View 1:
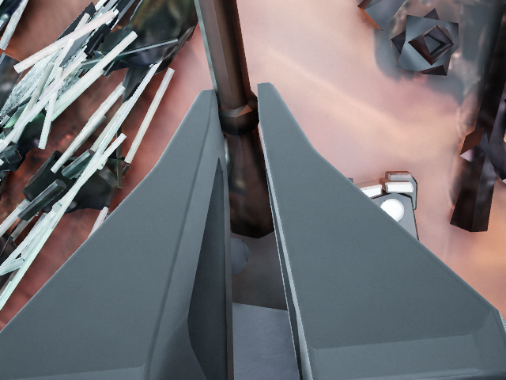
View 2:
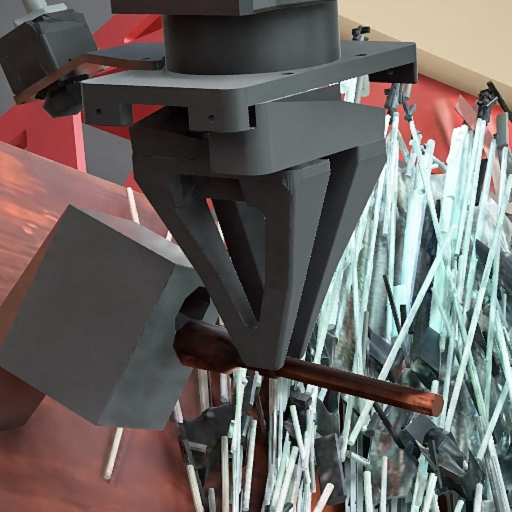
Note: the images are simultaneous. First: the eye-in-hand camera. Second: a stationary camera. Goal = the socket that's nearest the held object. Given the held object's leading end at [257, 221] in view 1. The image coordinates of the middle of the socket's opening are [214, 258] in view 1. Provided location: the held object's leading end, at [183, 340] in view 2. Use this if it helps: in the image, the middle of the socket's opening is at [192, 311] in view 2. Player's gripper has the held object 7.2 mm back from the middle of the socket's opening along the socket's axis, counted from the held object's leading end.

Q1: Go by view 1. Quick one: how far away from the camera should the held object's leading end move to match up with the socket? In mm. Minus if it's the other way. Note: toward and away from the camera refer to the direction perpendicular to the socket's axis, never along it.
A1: -2.3

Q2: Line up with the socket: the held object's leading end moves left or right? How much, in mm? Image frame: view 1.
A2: left, 13.4 mm

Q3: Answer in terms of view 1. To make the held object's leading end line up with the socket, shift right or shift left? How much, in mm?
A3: left, 13.4 mm

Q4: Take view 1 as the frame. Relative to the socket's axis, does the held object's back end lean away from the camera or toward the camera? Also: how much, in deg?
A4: toward, 16 degrees

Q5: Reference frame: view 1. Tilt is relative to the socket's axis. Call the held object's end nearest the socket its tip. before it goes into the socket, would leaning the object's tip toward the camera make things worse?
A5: no
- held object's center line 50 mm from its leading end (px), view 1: [227, 63]
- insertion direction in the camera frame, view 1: [0.16, 0.85, 0.50]
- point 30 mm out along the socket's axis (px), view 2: [259, 350]
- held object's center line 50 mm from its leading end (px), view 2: [302, 371]
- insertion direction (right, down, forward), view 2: [-0.79, -0.43, 0.44]
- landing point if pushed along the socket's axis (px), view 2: [167, 331]
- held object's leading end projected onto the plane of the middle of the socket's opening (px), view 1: [261, 242]
